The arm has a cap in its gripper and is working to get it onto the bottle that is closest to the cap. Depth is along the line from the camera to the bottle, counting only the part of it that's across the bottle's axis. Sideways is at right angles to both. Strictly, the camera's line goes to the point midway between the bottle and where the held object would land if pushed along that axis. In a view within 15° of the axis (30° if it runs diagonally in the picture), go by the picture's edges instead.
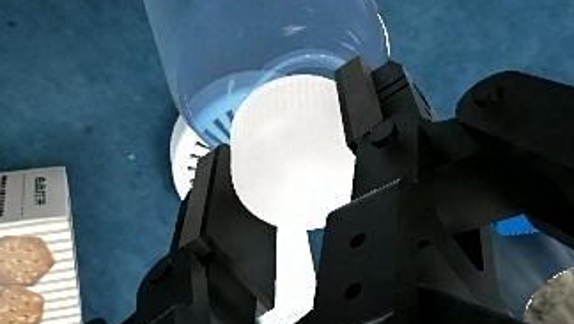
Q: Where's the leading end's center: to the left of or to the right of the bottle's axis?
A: Left
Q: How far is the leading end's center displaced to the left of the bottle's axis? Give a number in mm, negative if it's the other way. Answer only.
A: 4.0
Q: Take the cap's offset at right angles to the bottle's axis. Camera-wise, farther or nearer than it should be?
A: Nearer
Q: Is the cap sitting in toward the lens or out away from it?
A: in
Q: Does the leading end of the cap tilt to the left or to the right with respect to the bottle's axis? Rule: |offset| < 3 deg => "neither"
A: Right
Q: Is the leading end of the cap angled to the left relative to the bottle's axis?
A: No
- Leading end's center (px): x=301, y=136
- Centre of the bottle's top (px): x=307, y=113
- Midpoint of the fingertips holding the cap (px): x=304, y=150
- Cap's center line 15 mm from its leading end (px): x=305, y=174
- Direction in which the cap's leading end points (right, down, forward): [-0.06, -0.47, 0.88]
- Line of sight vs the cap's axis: 32 deg
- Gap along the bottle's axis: 12.6 mm
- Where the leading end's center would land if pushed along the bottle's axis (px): x=286, y=110
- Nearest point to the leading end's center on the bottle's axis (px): x=322, y=139
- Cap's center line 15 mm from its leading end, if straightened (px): x=320, y=172
